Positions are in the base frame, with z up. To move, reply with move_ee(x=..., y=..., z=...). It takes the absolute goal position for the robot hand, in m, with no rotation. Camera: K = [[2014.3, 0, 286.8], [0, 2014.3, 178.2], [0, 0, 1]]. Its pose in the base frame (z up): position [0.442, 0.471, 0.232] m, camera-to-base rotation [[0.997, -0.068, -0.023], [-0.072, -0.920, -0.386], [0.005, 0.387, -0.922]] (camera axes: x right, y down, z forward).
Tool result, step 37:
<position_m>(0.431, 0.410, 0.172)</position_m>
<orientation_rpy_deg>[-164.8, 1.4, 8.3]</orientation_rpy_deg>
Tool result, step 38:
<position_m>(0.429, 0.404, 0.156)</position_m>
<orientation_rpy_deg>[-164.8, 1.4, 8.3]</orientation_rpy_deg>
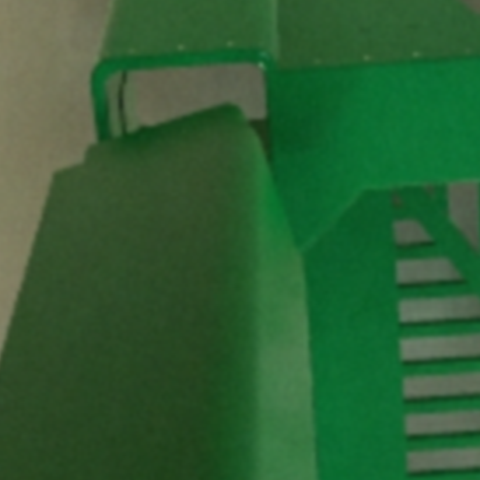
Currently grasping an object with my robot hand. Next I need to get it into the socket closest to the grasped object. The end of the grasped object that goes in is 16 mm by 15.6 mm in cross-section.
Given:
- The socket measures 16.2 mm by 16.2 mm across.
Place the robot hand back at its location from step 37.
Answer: move_ee(x=0.431, y=0.410, z=0.172)
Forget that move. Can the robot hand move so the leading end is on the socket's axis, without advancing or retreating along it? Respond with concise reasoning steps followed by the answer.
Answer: Now at (0.429, 0.404, 0.156)
Move by (0.000, 0.003, 0.000)
x: 0.429 + 0.000 = 0.429
y: 0.404 + 0.003 = 0.407
z: 0.156 + 0.000 = 0.156
Final answer: move_ee(x=0.429, y=0.407, z=0.156)
